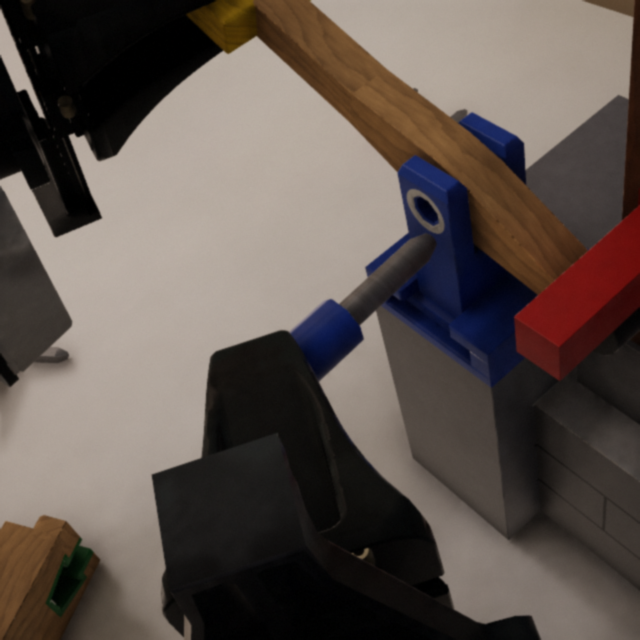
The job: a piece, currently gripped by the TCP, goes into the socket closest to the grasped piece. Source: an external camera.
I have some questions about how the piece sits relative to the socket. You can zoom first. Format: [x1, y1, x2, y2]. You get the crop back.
[350, 140, 530, 320]
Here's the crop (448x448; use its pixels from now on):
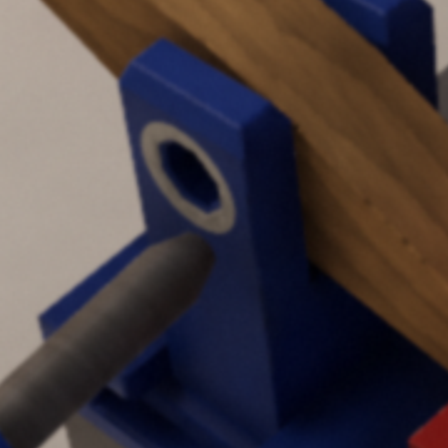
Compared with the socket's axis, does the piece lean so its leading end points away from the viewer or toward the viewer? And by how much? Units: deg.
Away, 1°
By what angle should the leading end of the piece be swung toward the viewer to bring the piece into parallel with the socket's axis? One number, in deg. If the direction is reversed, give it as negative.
1
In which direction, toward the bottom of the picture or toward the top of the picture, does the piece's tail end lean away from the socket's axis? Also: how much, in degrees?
Down, 3°
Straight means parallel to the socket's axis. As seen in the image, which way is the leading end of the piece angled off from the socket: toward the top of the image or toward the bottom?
top
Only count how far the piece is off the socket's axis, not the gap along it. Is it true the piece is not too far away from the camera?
Yes
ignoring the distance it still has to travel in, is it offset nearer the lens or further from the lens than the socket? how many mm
nearer the lens, 2.7 mm
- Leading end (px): [201, 247]
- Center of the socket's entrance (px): [188, 177]
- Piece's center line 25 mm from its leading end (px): [45, 391]
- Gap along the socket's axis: 5.2 mm
